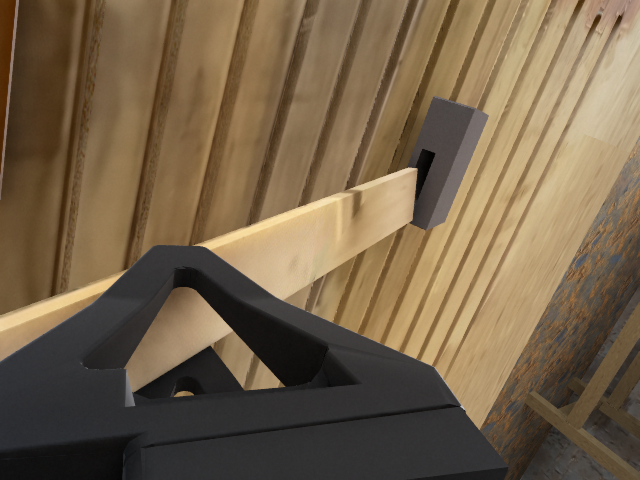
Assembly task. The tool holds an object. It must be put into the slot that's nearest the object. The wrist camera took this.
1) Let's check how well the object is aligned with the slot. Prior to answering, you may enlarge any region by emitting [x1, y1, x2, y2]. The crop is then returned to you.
[290, 120, 440, 270]
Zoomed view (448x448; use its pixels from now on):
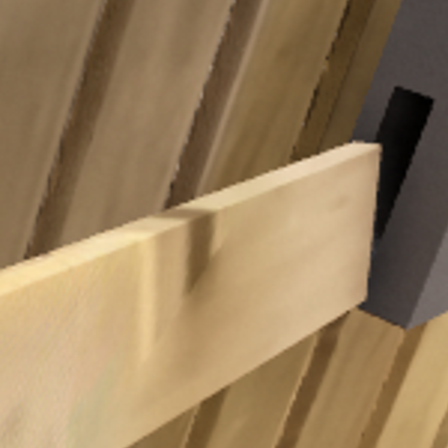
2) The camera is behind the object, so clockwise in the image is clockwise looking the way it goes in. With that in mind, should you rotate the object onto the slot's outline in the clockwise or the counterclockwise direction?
Rotate it in the clockwise direction.
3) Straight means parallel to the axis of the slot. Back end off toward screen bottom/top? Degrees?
Toward screen bottom, 7°
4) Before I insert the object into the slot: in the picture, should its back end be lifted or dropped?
Lifted
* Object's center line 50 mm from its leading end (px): [238, 281]
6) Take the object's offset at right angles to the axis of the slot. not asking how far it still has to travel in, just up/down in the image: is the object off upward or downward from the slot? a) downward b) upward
a
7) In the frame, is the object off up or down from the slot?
down
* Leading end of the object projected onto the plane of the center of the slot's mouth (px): [366, 220]
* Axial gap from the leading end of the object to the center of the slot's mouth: 0.0039 m
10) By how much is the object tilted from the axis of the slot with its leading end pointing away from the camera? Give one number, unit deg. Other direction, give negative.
-6
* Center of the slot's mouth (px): [383, 173]
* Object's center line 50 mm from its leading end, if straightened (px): [260, 240]
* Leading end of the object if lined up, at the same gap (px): [377, 174]
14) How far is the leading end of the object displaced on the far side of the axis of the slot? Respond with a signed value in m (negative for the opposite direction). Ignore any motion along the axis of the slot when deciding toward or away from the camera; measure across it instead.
0.0045
